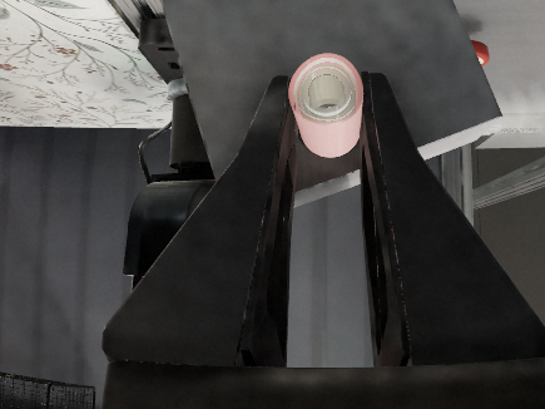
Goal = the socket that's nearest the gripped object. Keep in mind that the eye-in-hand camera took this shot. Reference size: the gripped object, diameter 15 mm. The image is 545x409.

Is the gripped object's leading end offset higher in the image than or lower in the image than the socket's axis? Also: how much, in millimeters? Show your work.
Leading end at (330, 127), socket at (329, 119)
Gap along the axis ≈ 1.6 mm
Pushed straight in, it lands at (330, 128)
Its miss has a component of 10.0 px down in the image
Scale that way ≈ 3.94 px/mm
Offset = 10.0 / 3.94 = 2.5 mm
=> Lower, 2.5 mm

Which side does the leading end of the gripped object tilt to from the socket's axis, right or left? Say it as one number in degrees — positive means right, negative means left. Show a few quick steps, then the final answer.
Leading end at (330, 127)
30 mm back along its center line: (326, 95)
If it were straight, that would be at (328, 99)
The difference has a component of 1.7 px left
At about 4.94 px/mm, that's 1.7 / 4.94 = 0.3 mm
Its tail end leans asin(0.3 / 30) = 1° that way, so its leading end points right
=> 1

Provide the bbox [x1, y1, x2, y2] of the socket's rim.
[293, 83, 366, 155]

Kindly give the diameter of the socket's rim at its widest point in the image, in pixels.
74 px

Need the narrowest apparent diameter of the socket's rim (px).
72 px

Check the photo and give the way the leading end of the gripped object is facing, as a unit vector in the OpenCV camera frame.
[0.06, 0.28, 0.96]
